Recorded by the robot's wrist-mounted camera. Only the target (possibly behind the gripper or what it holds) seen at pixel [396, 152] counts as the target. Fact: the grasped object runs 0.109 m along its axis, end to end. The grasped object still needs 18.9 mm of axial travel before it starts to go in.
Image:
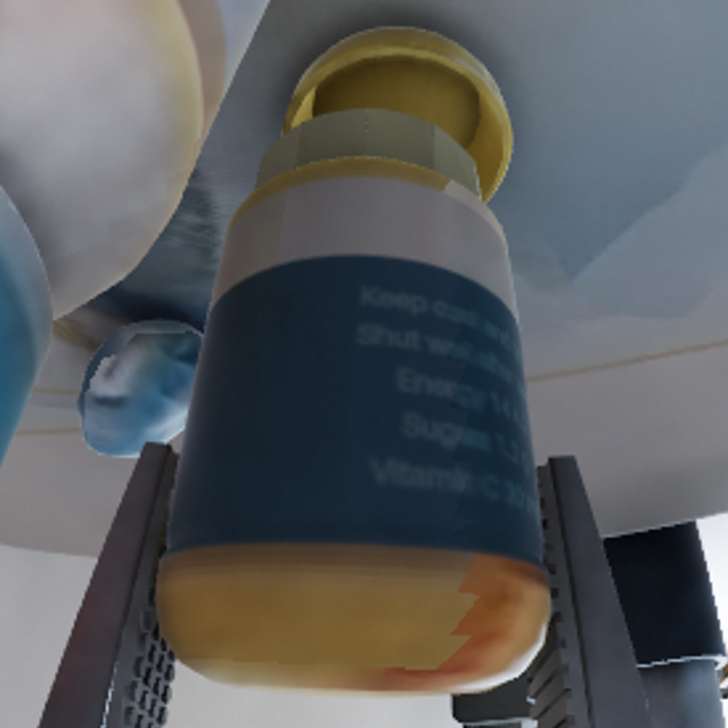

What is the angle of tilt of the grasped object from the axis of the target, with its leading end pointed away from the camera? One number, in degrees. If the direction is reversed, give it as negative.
-8
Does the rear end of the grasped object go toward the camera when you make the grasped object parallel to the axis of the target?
Yes
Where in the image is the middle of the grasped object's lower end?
(367, 195)
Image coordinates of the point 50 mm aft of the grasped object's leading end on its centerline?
(359, 379)
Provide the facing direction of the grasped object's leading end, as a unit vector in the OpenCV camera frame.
[0.02, -0.75, 0.66]
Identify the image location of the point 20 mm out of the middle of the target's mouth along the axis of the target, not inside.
(396, 198)
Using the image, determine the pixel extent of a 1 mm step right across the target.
3.8
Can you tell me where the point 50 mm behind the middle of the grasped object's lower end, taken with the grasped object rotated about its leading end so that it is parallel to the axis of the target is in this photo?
(358, 359)
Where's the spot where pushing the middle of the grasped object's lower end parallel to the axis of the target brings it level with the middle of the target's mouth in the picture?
(370, 153)
